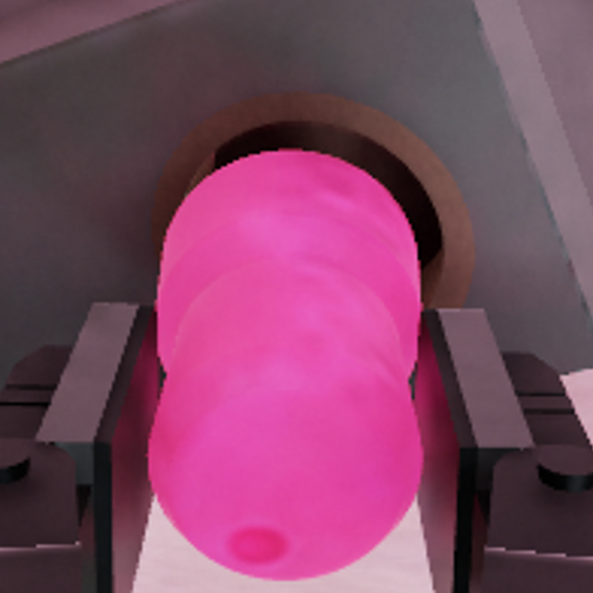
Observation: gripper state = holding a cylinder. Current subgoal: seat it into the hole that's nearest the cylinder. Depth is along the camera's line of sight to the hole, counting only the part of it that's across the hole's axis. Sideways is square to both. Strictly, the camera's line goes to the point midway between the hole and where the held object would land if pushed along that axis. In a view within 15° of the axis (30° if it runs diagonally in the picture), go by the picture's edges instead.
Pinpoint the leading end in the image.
(290, 258)
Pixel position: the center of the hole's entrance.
(309, 244)
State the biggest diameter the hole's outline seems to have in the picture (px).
268
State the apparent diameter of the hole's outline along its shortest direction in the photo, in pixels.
232
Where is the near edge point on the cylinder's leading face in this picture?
(333, 152)
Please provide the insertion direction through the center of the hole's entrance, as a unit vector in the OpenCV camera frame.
[0.18, -0.40, 0.90]
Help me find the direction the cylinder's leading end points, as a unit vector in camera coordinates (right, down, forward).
[-0.01, -0.42, 0.91]
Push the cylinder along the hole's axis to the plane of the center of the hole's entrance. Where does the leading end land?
(296, 244)
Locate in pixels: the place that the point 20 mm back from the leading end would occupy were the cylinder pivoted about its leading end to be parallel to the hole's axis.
(256, 338)
